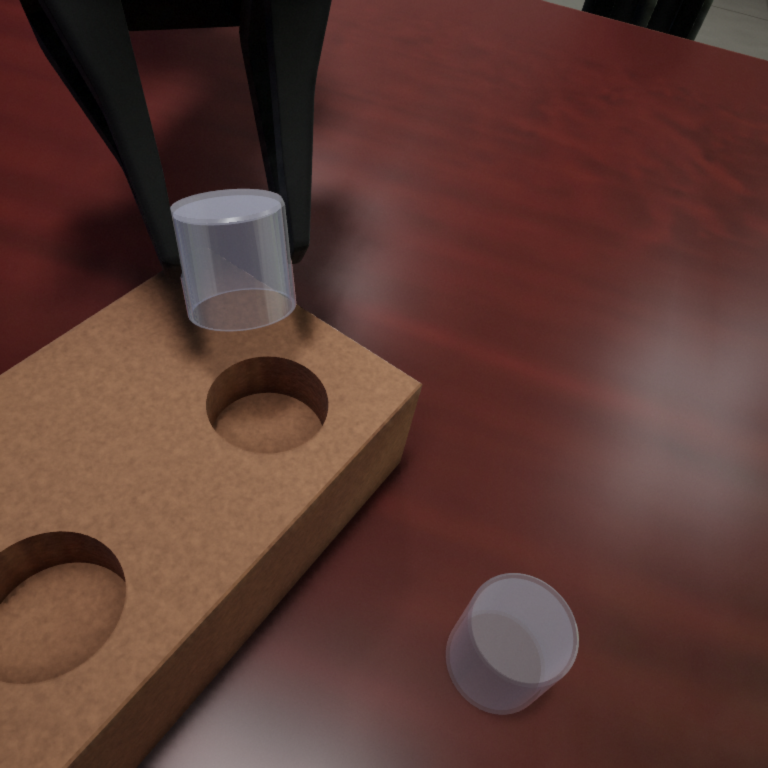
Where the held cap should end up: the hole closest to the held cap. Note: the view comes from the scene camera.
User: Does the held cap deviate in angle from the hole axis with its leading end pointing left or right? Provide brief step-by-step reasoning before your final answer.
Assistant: Leading end at (242, 308)
20 mm back along its center line: (230, 224)
If it were straight, that would be at (240, 241)
The difference has a component of 10.4 px left
At about 4.75 px/mm, that's 10.4 / 4.75 = 2.2 mm
Its tail end leans asin(2.2 / 20) = 6° that way, so its leading end points right
=> right

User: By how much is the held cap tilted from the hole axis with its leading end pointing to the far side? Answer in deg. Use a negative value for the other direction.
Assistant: -22

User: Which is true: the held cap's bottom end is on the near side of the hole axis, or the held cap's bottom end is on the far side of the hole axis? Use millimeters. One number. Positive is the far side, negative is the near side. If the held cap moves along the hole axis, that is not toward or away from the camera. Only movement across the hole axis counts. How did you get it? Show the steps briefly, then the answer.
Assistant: Leading end at (242, 308), hole at (268, 402)
Gap along the axis ≈ 14.1 mm
Pushed straight in, it lands at (244, 348)
Its miss has a component of 54.7 px to the far side
Scale that way ≈ 3.19 px/mm
Offset = 54.7 / 3.19 = 17.1 mm
=> 17.1

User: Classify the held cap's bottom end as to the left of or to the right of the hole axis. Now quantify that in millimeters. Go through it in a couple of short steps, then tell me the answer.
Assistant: Leading end at (242, 308), hole at (268, 402)
Gap along the axis ≈ 14.1 mm
Pushed straight in, it lands at (244, 348)
Its miss has a component of 22.8 px left
Scale that way ≈ 4.18 px/mm
Offset = 22.8 / 4.18 = 5.5 mm
=> 5.5 mm left

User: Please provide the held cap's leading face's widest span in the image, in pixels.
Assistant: 109

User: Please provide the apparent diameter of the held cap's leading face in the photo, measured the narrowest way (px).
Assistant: 42

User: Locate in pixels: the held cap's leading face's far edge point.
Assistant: (245, 288)

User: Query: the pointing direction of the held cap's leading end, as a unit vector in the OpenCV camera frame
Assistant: [0.03, 0.86, 0.50]
